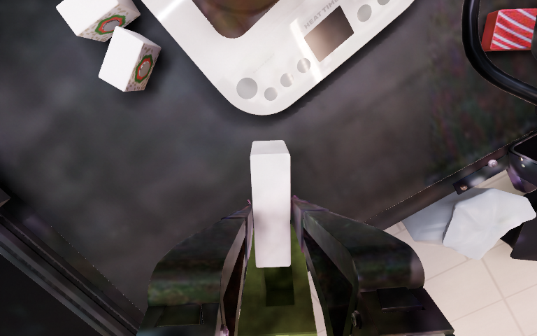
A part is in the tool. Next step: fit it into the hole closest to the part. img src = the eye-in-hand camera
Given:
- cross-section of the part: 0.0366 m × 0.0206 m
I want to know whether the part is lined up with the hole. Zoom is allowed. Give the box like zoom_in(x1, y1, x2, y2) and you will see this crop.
zoom_in(120, 66, 390, 336)
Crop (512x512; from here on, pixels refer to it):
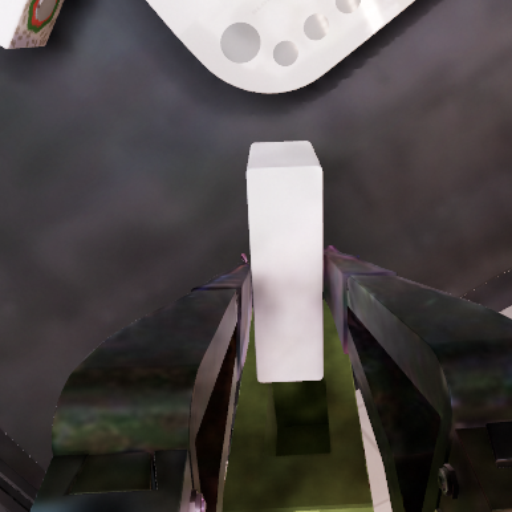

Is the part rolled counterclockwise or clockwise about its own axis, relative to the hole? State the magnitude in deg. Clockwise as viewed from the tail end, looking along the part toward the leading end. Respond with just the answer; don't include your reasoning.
4° counterclockwise

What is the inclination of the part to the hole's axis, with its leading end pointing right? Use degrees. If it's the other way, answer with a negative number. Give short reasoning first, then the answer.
Leading end at (288, 346)
50 mm back along its center line: (284, 210)
If it were straight, that would be at (270, 212)
The difference has a component of 14.0 px right
At about 3.19 px/mm, that's 14.0 / 3.19 = 4.4 mm
Its tail end leans asin(4.4 / 50) = 5° that way, so its leading end points left
Final answer: -5

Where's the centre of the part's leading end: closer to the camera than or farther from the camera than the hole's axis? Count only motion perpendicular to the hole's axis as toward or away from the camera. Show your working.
Leading end at (288, 346), hole at (296, 409)
Gap along the axis ≈ 22.3 mm
Pushed straight in, it lands at (294, 398)
Its miss has a component of 11.5 px farther from the camera
Scale that way ≈ 2.08 px/mm
Offset = 11.5 / 2.08 = 5.5 mm
Final answer: Farther

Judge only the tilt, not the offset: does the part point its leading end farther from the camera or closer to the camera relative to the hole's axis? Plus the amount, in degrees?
2° closer

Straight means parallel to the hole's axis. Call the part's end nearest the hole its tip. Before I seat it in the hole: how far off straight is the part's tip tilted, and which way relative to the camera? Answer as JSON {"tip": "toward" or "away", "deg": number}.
{"tip": "toward", "deg": 2}

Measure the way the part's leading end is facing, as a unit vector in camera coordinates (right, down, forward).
[0.03, 0.96, 0.29]
